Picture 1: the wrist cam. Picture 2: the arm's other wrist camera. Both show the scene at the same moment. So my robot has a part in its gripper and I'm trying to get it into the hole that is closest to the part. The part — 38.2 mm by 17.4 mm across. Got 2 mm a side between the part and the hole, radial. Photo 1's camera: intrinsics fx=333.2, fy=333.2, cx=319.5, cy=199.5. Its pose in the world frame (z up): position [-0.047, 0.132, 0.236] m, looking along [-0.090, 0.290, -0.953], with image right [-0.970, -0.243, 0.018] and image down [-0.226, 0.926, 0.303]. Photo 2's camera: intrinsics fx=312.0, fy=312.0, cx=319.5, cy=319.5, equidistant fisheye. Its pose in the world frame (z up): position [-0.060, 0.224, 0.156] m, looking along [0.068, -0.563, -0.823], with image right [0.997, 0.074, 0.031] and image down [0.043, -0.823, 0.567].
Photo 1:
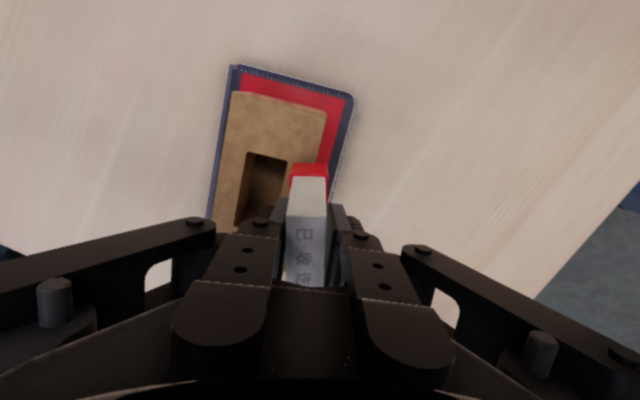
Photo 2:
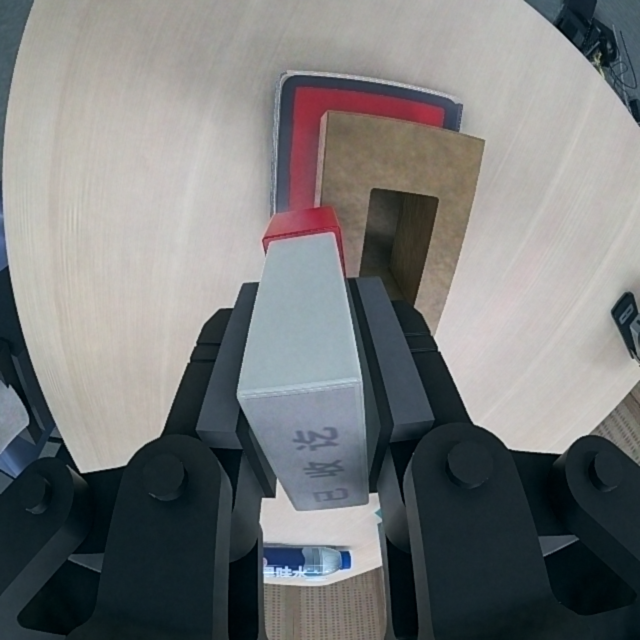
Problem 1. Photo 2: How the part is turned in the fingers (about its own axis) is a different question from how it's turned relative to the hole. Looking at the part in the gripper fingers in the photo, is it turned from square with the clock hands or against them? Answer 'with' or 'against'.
against

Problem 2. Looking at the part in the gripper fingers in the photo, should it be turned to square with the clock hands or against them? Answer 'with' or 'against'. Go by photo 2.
with

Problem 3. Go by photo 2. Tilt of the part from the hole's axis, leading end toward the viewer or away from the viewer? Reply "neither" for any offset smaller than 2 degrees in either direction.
neither

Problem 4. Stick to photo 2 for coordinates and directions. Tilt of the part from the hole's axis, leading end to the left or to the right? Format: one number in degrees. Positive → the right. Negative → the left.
-1

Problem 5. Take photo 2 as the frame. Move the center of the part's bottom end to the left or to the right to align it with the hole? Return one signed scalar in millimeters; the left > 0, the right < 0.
-25.7

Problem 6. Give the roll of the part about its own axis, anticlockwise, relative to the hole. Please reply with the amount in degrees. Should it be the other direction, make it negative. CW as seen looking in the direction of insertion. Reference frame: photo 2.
12

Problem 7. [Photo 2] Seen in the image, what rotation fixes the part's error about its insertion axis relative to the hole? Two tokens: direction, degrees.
clockwise 12
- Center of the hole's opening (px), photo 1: (259, 194)
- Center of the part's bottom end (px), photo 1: (309, 198)
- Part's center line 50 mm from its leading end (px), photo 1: (306, 241)
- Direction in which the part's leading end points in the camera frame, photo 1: [-0.01, -0.33, 0.95]
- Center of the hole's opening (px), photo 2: (394, 257)
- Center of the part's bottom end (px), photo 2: (312, 270)
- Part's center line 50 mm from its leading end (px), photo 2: (316, 391)
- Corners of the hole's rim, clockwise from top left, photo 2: (371, 187), (439, 197), (412, 314), (353, 311)
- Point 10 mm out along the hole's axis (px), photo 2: (403, 270)
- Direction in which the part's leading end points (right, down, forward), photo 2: [-0.03, -0.55, 0.84]
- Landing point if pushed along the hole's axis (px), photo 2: (312, 265)
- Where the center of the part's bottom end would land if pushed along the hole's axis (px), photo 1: (309, 196)

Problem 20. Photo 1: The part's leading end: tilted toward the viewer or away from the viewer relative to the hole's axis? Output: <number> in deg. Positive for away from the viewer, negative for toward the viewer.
-1

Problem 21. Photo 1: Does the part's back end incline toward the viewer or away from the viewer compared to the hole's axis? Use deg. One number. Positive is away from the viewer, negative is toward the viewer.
1
